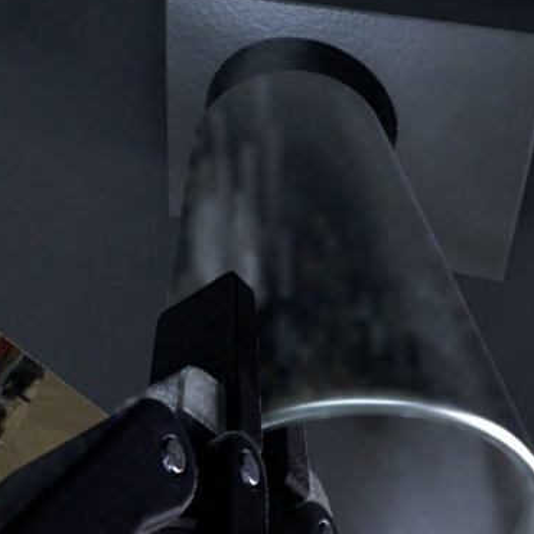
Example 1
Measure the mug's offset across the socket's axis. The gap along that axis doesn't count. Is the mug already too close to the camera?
No
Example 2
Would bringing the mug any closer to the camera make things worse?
No
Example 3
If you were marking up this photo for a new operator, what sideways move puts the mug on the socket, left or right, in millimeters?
Right, 1.1 mm
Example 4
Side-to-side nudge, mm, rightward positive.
1.1 mm
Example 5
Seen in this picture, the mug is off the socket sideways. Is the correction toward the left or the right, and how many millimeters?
Toward the right, 1.1 mm
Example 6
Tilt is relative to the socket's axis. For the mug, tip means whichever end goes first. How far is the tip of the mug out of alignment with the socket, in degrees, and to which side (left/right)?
16.3 degrees, left
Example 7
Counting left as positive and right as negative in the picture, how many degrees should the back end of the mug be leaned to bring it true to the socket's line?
16.3°
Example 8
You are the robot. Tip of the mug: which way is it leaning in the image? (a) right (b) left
b
